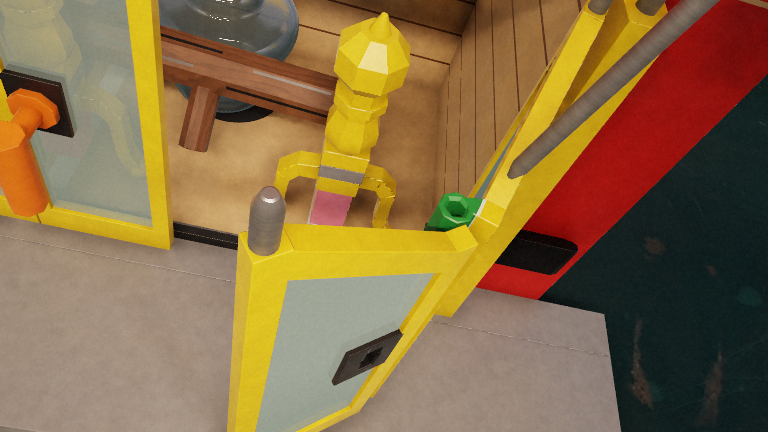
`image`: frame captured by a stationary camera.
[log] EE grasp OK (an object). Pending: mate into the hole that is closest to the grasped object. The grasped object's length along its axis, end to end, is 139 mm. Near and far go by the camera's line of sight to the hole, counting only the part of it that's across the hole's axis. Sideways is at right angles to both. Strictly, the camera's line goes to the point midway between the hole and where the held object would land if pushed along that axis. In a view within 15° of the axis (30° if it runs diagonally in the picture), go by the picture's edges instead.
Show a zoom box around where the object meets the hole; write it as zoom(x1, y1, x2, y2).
zoom(400, 10, 650, 260)
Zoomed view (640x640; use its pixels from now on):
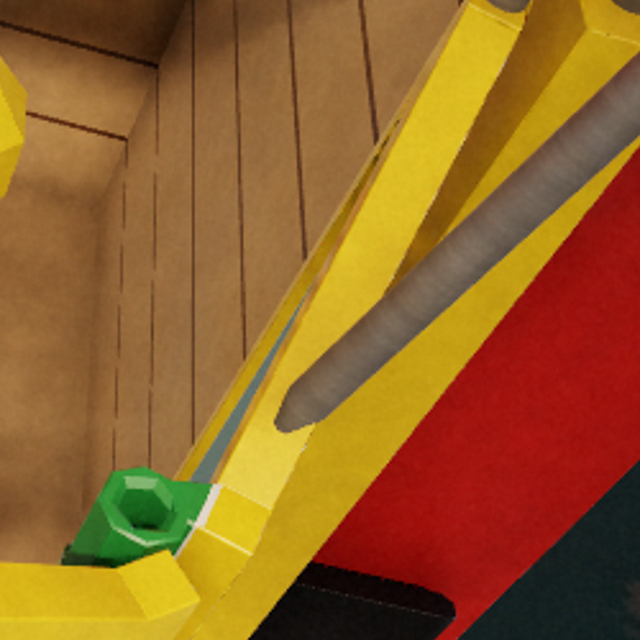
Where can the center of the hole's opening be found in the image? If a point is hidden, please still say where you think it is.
x=146, y=504
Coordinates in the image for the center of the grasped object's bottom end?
x=280, y=427
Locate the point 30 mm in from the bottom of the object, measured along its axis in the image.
x=529, y=195
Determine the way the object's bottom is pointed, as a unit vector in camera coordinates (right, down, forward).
[-0.41, 0.48, 0.78]
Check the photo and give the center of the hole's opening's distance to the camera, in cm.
13.9 cm
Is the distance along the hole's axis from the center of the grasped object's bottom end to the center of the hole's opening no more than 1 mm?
No
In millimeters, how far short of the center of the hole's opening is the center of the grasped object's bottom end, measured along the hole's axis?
16 mm
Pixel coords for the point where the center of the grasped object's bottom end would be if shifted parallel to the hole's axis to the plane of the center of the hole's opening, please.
x=211, y=529
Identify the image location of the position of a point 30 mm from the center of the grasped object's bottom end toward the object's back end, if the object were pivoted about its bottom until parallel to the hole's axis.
x=459, y=161
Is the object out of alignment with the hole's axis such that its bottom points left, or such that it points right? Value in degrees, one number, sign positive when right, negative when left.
-10
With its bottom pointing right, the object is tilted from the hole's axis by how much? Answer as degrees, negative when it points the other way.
-10
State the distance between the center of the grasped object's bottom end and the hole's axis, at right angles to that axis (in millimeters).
7 mm
